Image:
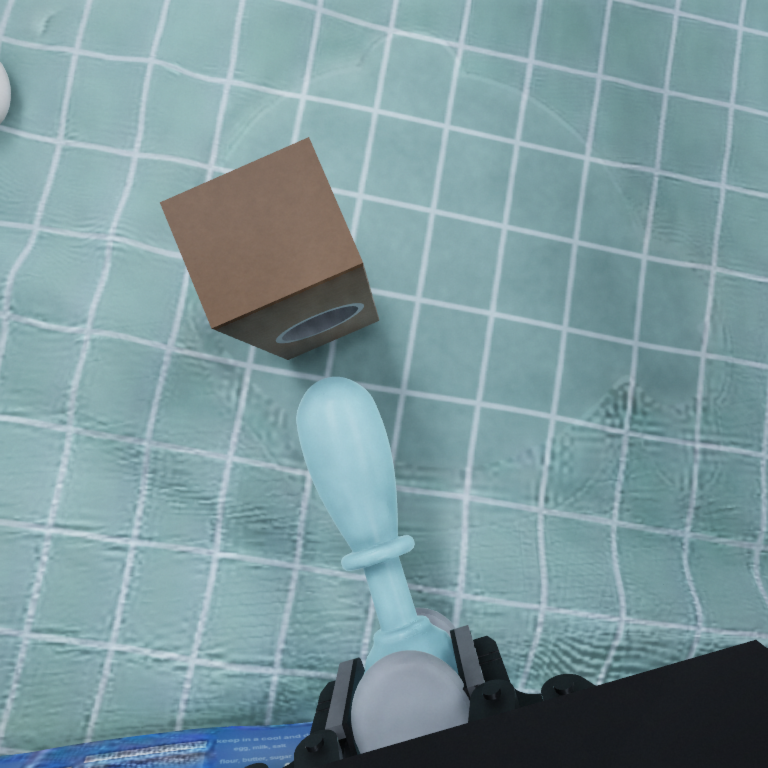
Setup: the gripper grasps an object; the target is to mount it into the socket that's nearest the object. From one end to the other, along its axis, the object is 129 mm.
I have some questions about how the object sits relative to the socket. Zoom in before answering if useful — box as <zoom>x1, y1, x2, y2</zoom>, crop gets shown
<zoom>80, 240, 550, 710</zoom>
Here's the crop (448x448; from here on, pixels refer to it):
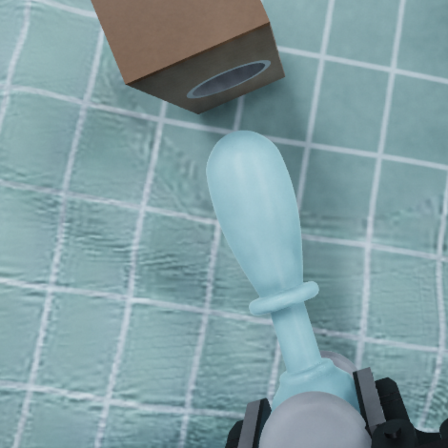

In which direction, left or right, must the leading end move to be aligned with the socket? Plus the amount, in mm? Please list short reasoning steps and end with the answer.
Leading end at (234, 132), socket at (229, 79)
Gap along the axis ≈ 22.5 mm
Pushed straight in, it lands at (212, 81)
Its miss has a component of 15.9 px left
Scale that way ≈ 2.43 px/mm
Offset = 15.9 / 2.43 = 6.5 mm
Answer: Right, 6.5 mm

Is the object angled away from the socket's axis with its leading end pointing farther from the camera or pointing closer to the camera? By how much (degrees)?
Farther, 9 degrees

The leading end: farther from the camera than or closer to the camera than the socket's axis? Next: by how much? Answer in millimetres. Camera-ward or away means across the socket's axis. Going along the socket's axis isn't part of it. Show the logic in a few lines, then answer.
Leading end at (234, 132), socket at (229, 79)
Gap along the axis ≈ 22.5 mm
Pushed straight in, it lands at (212, 81)
Its miss has a component of 4.8 px closer to the camera
Scale that way ≈ 0.5 px/mm
Offset = 4.8 / 0.5 = 9.6 mm
Answer: Closer, 9.6 mm

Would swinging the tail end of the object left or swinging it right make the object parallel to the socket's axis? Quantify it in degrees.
Right, 6 degrees
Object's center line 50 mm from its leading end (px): (270, 254)
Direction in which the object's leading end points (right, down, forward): [-0.30, -0.93, 0.22]
